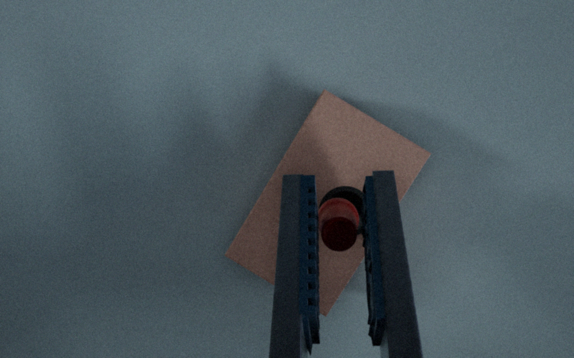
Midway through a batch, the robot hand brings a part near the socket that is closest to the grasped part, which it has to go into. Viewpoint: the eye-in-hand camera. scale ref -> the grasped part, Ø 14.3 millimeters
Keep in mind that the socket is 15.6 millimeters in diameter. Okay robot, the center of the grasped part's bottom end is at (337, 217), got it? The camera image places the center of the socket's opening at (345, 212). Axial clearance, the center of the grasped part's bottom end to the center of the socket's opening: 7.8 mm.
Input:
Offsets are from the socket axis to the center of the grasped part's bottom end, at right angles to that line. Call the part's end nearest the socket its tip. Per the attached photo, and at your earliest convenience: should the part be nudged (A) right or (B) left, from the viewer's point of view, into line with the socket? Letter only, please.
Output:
A

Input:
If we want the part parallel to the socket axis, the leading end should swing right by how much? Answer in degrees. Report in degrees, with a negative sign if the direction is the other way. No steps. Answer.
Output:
-1

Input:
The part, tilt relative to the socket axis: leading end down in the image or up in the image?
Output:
Down

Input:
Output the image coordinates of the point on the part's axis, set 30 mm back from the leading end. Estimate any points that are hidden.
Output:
(339, 233)

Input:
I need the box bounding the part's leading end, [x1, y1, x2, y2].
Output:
[317, 197, 358, 238]

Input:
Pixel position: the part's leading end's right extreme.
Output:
(358, 218)

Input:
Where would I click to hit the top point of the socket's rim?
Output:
(345, 190)

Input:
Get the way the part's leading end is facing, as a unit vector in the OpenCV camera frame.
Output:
[0.09, -0.07, 0.99]

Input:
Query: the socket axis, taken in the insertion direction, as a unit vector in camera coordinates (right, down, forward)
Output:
[0.07, -0.11, 0.99]

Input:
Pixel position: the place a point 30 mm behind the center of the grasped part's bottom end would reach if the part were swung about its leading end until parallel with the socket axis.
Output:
(340, 237)

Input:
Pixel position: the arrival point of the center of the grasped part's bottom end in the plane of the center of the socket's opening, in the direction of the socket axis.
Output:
(337, 213)

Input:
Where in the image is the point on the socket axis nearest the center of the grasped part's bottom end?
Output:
(346, 216)

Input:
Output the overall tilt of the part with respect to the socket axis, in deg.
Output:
3°
